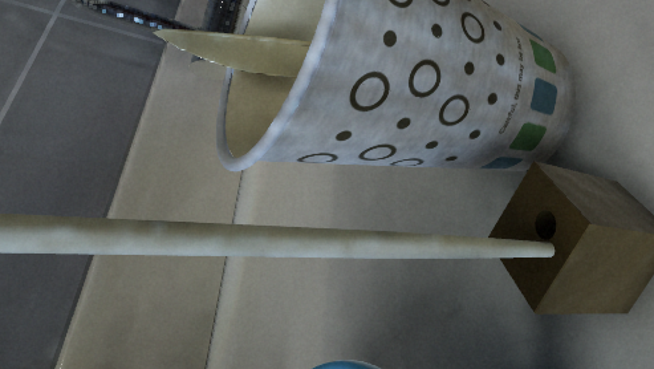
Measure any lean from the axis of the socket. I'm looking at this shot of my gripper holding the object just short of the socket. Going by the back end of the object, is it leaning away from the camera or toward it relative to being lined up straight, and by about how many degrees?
Away from the camera, 5°

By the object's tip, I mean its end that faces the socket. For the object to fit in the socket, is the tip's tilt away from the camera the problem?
No

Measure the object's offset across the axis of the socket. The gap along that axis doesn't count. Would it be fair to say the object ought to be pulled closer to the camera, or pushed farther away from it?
pushed

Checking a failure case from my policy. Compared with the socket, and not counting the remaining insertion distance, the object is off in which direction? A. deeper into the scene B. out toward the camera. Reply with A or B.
B

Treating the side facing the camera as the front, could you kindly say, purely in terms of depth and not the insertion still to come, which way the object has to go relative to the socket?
Toward the back

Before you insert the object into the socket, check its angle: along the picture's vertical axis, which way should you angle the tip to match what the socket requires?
Down

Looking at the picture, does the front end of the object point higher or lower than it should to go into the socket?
higher

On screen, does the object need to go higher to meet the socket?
Yes

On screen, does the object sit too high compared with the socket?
No

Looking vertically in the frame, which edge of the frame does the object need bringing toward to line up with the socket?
The top edge
